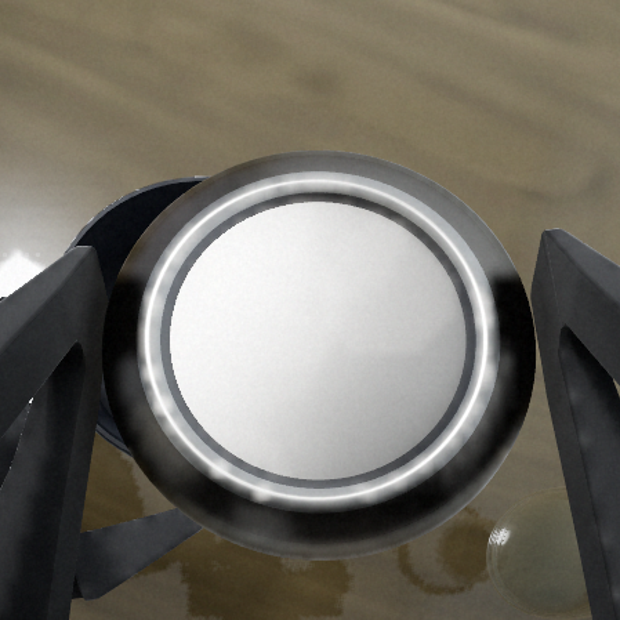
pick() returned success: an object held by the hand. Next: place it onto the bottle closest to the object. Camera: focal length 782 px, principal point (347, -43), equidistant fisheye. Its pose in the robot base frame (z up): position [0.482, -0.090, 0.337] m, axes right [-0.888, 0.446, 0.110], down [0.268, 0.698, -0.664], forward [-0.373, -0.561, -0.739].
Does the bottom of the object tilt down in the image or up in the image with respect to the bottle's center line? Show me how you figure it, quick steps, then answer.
Bottom at (318, 352)
10 mm back along its center line: (317, 338)
If it were straight, that would be at (324, 336)
The difference has a component of 2.0 px down in the image
At about 6.78 px/mm, that's 2.0 / 6.78 = 0.3 mm
Its back end leans asin(0.3 / 10) = 2° that way, so its bottom points up in the image
Answer: up

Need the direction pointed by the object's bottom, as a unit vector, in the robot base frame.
[-0.09, 0.01, -1.00]

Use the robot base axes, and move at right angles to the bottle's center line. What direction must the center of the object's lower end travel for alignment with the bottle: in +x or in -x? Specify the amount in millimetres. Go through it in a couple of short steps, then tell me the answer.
Move right ≈ -19.5 mm, along [-0.89, 0.45, 0.00]
Move down in the image ≈ -11.3 mm, along [0.45, 0.89, 0.00]
x: -19.5 × -0.89 + -11.3 × 0.45 = 12.3 mm
Answer: +x, 12.3 mm

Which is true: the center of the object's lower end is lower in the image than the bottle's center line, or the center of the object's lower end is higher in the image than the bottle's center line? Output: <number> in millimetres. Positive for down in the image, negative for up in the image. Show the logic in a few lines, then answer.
Bottom at (318, 352), bottle at (203, 316)
Gap along the axis ≈ 24.8 mm
Pushed straight on, it lands at (308, 381)
Its miss has a component of 58.5 px down in the image
Scale that way ≈ 5.2 px/mm
Offset = 58.5 / 5.2 = 11.2 mm
Answer: 11.2

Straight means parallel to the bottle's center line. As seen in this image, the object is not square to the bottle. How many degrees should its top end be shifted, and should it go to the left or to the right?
5 degrees, to the right

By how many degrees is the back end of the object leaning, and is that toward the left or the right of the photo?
5°, toward the left.
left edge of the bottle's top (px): (45, 298)
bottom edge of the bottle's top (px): (192, 475)
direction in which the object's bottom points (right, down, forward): [-0.02, 0.65, 0.76]
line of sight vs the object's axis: 11°
